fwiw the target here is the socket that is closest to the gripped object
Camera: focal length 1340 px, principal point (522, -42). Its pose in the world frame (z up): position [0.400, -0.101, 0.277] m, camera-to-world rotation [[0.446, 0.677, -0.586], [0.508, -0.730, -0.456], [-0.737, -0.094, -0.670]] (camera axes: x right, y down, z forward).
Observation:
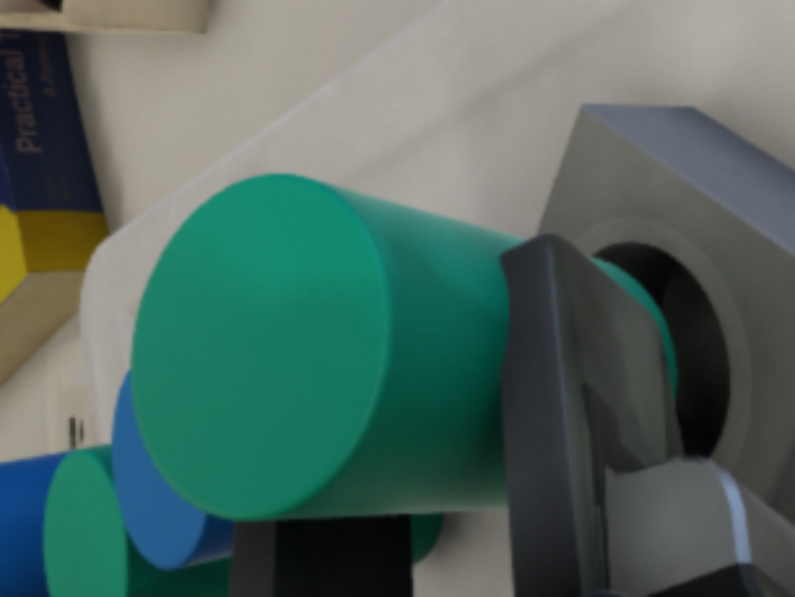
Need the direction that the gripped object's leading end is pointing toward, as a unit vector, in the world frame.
[-0.04, -0.34, -0.94]
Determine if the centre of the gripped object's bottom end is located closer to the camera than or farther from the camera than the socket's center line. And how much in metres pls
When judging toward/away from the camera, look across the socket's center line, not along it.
Farther, 0.0003 m
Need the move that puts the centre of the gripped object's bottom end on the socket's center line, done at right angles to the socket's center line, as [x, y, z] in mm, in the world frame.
[-0.1, 0.4, 0.0]
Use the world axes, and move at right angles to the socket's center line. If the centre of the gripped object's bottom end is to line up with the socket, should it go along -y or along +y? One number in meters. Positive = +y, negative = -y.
0.0004
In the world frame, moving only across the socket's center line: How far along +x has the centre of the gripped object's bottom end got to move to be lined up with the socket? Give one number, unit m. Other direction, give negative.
-0.0001
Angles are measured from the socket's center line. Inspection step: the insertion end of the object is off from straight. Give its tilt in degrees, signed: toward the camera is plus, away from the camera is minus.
-19°
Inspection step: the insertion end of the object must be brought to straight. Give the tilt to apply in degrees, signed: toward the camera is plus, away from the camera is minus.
19°
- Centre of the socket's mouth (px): (636, 363)
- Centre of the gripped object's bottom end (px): (568, 377)
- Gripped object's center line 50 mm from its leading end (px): (315, 347)
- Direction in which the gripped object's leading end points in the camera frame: [0.50, 0.31, 0.81]
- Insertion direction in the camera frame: [0.74, 0.09, 0.67]
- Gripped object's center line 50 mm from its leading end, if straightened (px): (205, 435)
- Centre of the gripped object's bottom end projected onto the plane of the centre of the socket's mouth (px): (634, 366)
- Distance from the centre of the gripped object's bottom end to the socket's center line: 0.0005 m
